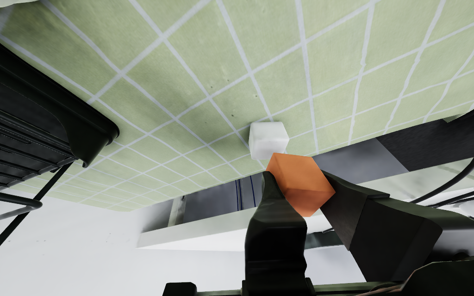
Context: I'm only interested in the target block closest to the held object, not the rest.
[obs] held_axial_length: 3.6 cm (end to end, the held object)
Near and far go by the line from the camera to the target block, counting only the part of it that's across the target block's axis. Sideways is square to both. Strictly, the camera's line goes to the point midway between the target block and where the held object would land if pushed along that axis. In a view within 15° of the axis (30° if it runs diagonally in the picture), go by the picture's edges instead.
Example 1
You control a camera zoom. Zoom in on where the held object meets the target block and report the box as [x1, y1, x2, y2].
[210, 100, 340, 230]
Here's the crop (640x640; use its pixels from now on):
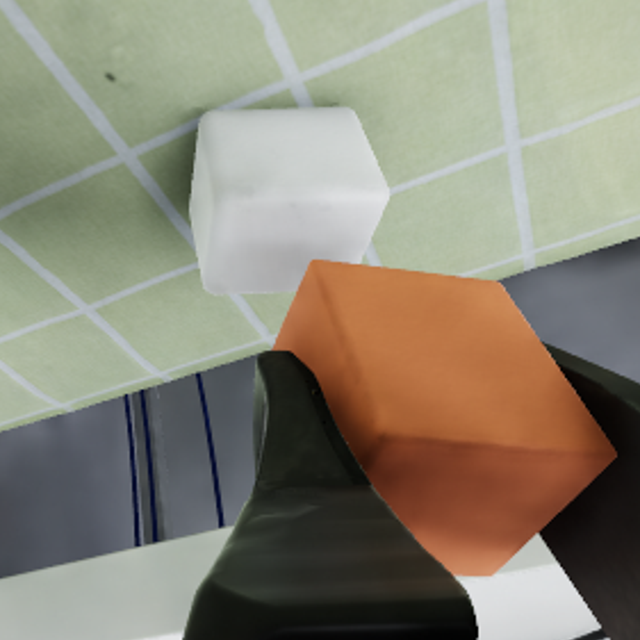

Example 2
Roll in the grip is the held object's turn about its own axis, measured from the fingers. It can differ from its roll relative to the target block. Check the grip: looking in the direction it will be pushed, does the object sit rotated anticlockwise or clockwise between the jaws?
It sits rotated clockwise between the jaws.

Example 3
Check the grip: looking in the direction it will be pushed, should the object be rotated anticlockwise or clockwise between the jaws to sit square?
It should be rotated anticlockwise between the jaws.

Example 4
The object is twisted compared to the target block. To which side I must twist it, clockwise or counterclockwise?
Counterclockwise

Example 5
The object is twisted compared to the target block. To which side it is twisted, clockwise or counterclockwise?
Clockwise

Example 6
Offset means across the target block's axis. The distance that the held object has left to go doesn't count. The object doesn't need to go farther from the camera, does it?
No, it doesn't.

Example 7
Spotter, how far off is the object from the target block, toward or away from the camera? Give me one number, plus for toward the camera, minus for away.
-5.0 mm

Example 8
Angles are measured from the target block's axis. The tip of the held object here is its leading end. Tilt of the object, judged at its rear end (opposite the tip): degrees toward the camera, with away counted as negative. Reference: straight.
12°

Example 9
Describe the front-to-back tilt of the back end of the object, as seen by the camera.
Leaning toward the camera

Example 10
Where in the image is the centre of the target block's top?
(292, 252)

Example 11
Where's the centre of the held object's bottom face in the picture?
(367, 337)

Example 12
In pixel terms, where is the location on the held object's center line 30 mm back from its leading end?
(428, 482)

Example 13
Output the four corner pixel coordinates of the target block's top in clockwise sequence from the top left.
(222, 203), (394, 196), (350, 292), (205, 300)

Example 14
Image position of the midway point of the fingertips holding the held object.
(386, 395)

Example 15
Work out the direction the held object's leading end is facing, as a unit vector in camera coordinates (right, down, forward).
[-0.03, -0.62, 0.79]

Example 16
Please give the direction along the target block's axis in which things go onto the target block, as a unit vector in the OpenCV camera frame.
[-0.07, -0.77, 0.64]

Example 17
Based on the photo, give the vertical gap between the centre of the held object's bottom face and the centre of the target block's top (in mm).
20.1 mm

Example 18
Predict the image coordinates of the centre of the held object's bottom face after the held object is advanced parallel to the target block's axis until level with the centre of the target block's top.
(339, 253)

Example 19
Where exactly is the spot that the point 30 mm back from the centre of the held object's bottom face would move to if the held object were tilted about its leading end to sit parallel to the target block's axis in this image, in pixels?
(423, 500)

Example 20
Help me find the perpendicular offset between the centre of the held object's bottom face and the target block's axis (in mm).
10.1 mm
